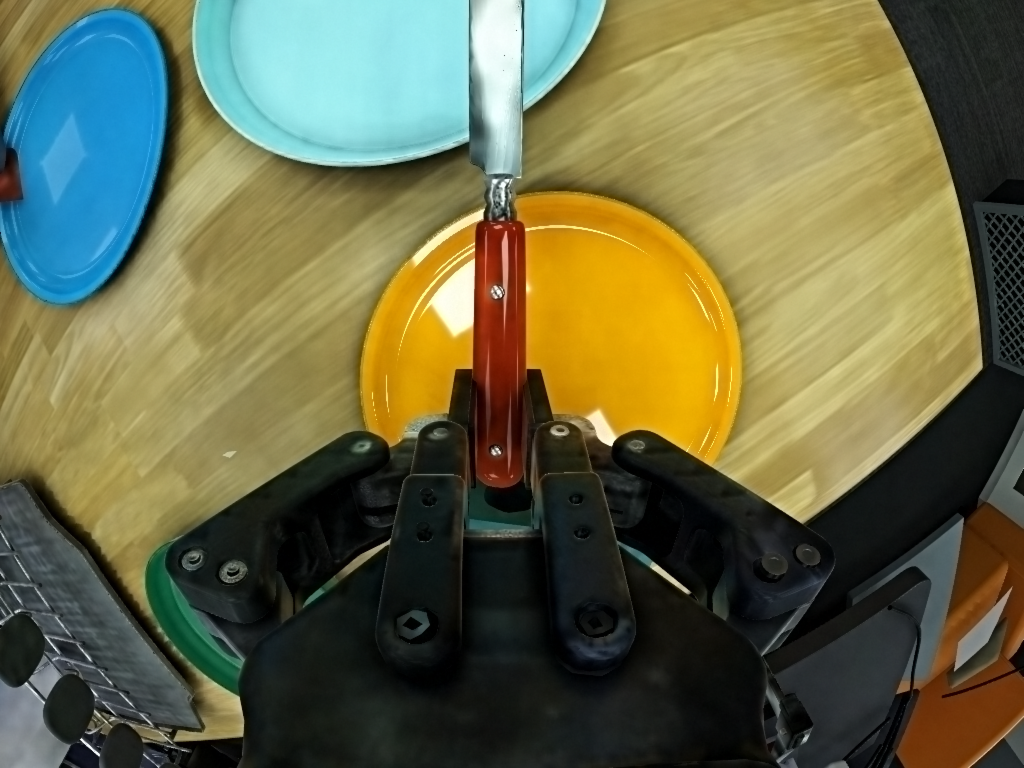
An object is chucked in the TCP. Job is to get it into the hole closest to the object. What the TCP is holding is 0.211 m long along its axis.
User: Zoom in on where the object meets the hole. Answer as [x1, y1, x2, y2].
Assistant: [330, 320, 600, 590]
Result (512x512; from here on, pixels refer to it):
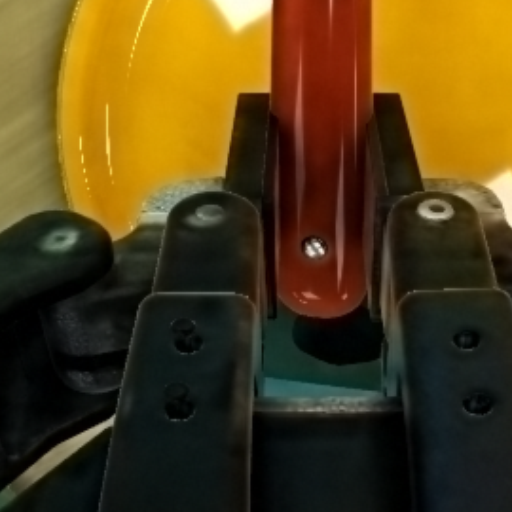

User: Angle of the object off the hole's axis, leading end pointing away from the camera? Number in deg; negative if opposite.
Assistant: -16

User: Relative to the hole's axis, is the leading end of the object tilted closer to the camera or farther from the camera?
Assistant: closer

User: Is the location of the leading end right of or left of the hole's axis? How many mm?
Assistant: left, 3.9 mm
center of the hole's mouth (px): [342, 332]
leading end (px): [321, 311]
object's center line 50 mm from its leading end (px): [320, 44]
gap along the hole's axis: 6.0 mm
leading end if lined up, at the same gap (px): [342, 311]
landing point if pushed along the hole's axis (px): [321, 332]
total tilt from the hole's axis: 16 deg
